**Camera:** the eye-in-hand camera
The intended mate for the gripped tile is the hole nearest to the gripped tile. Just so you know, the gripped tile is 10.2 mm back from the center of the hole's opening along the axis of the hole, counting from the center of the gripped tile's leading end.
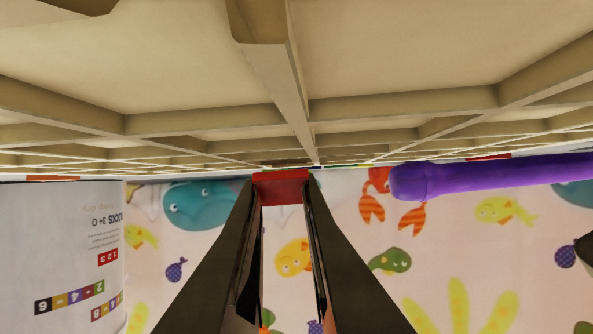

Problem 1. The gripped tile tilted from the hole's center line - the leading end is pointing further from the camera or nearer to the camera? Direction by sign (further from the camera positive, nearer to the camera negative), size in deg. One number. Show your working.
If it were straight, the gripped tile would be seen about 91° from end-on
It's seen about 59° from end-on
Its tail end leans 91 - 59 = 32° nearer to the camera, so its leading end points further from the camera
Answer: 32
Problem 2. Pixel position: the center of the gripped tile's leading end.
(283, 184)
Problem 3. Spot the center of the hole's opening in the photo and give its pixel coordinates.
(281, 162)
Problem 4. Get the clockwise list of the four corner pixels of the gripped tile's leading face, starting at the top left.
(252, 172), (308, 167), (309, 195), (261, 198)
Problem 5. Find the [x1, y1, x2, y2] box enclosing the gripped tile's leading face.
[252, 167, 309, 198]
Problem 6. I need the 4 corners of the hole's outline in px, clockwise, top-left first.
(244, 161), (309, 157), (312, 162), (260, 165)
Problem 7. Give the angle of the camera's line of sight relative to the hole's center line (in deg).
86
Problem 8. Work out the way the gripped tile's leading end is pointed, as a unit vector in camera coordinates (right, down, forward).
[-0.05, -0.82, 0.58]
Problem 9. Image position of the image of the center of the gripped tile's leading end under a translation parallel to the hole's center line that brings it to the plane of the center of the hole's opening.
(282, 163)
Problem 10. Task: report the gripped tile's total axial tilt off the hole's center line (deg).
32
